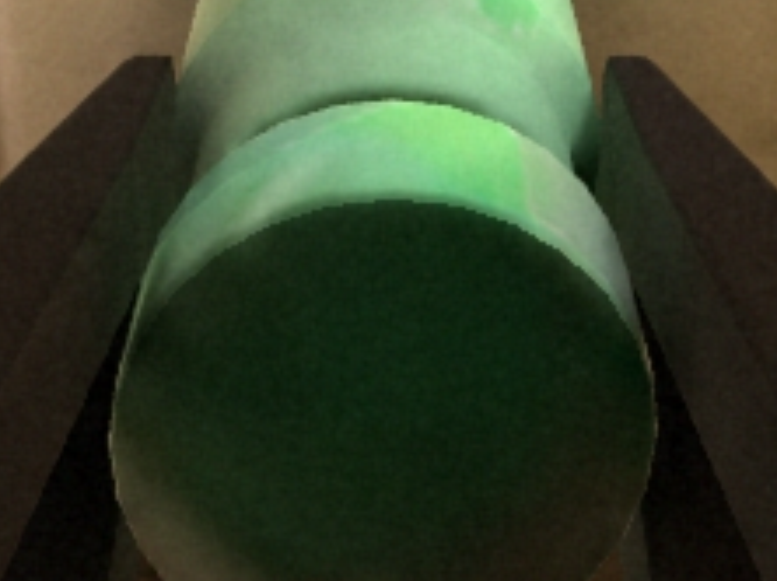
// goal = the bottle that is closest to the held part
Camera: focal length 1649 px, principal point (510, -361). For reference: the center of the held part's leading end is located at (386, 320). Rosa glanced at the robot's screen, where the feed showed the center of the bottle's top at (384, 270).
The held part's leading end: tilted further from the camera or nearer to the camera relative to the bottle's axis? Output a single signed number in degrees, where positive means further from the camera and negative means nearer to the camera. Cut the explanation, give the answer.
0

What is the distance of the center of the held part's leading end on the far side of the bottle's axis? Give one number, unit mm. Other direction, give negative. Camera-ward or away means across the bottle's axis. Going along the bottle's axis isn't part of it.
+2

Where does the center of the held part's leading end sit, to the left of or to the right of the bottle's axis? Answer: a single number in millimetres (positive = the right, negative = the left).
0
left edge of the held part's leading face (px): (137, 327)
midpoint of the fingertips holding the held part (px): (390, 125)
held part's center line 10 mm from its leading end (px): (386, 434)
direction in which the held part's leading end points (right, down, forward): [-0.07, -0.22, 0.97]
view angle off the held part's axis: 35°
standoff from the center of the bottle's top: 2 mm
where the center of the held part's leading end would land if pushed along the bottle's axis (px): (386, 300)
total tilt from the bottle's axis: 0°
